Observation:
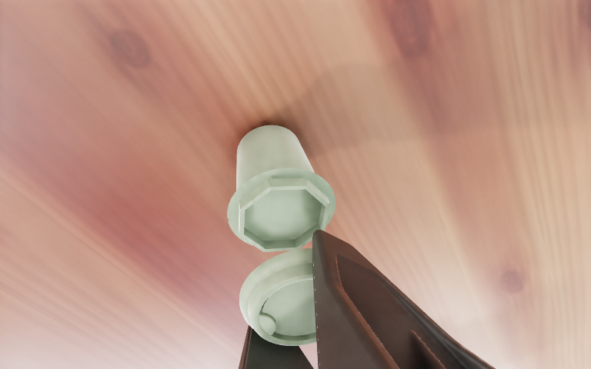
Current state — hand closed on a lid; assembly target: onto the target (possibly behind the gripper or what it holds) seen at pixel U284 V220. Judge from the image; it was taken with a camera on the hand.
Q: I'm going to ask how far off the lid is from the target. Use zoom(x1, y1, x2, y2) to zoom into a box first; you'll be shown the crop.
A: zoom(160, 129, 400, 369)
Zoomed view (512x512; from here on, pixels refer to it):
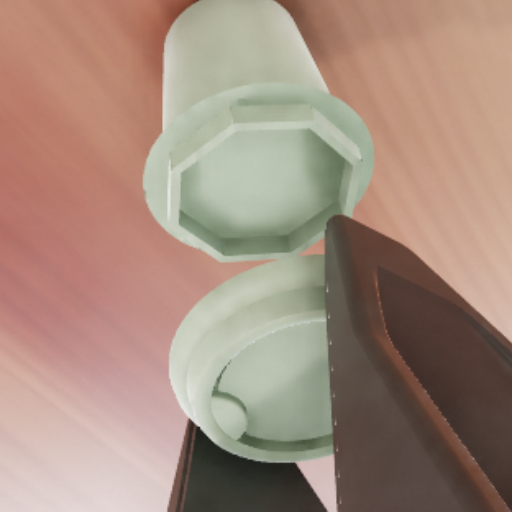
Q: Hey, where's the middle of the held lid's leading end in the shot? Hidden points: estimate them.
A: (300, 349)
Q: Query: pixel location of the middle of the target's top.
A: (265, 195)
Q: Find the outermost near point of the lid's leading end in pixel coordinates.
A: (279, 258)
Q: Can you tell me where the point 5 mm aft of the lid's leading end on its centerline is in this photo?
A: (306, 378)
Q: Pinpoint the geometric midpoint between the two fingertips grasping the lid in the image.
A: (301, 327)
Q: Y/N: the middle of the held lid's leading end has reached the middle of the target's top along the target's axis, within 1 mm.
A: no
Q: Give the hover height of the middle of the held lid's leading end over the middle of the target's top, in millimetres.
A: 22.1
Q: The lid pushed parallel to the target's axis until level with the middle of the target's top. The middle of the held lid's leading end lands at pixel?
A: (273, 234)
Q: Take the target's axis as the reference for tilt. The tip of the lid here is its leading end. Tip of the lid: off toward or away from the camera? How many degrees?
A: Away, 4°
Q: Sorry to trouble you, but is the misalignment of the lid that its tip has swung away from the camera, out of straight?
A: Yes
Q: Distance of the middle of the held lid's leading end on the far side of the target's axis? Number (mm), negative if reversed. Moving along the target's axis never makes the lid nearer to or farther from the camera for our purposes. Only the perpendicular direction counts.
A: +8.6
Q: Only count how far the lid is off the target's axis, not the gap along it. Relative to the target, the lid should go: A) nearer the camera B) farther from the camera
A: A
